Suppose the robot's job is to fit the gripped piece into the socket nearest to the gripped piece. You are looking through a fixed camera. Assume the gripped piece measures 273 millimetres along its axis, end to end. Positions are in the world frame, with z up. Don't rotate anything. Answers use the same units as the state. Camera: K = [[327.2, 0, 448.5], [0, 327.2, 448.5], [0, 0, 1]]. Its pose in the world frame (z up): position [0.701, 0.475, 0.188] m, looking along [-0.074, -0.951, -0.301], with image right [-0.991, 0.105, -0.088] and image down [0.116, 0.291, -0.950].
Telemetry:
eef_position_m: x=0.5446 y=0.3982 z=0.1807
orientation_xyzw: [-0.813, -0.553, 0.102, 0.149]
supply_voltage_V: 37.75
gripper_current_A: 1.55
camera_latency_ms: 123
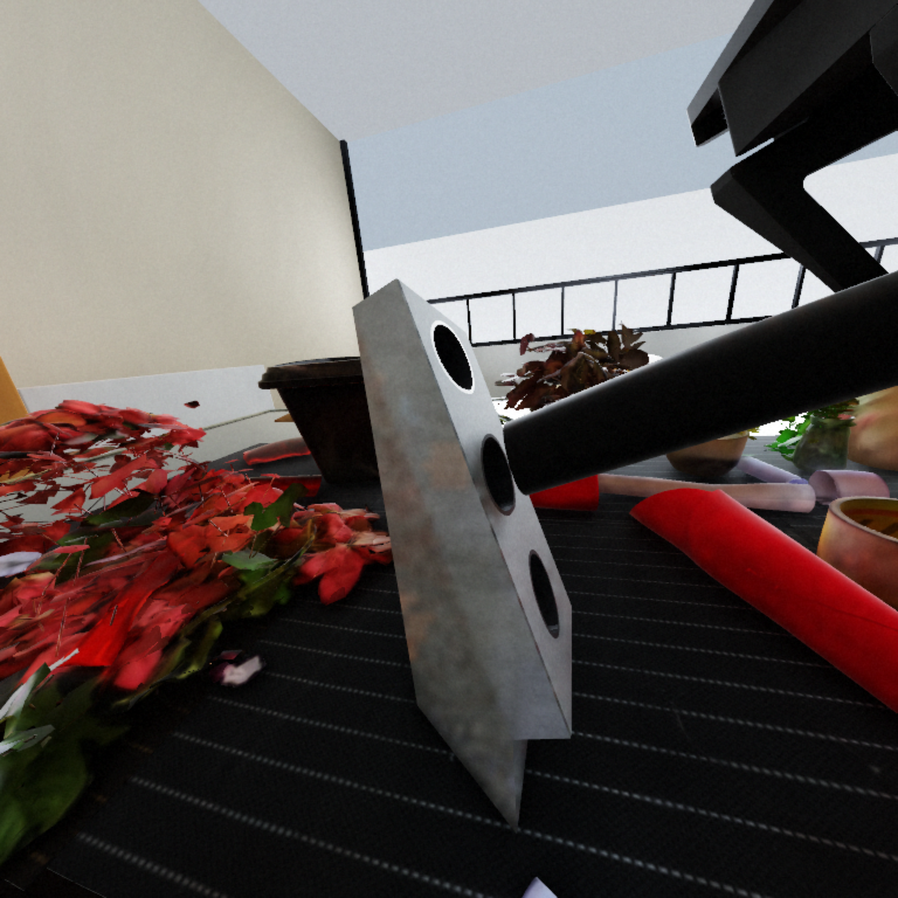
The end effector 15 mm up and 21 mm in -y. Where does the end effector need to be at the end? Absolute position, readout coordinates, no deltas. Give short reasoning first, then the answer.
Now at x=0.5446 y=0.3982 z=0.1807
Move by x=0.0000 y=-0.0210 z=0.0150
x: 0.5446 + 0.0000 = 0.5446
y: 0.3982 - 0.0210 = 0.3772
z: 0.1807 + 0.0150 = 0.1957
=> x=0.5446 y=0.3772 z=0.1957
